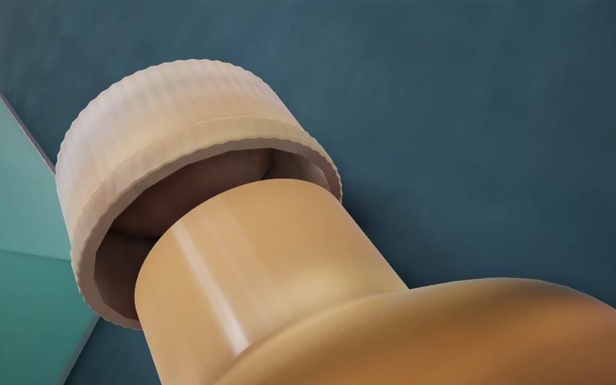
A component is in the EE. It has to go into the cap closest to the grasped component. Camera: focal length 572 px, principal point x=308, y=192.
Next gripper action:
Swing the component's back end 6 degrees away from the camera, pivoting on its leading end. Move the component 0.2 cm left and 0.3 cm towards the camera. Then slide it straight in.
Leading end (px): x=249, y=270
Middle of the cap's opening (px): x=222, y=245
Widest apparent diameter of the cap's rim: 255 px
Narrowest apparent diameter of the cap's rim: 149 px
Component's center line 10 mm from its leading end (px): x=276, y=320
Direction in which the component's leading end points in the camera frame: [-0.45, -0.60, 0.66]
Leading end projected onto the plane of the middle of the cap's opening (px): x=238, y=250
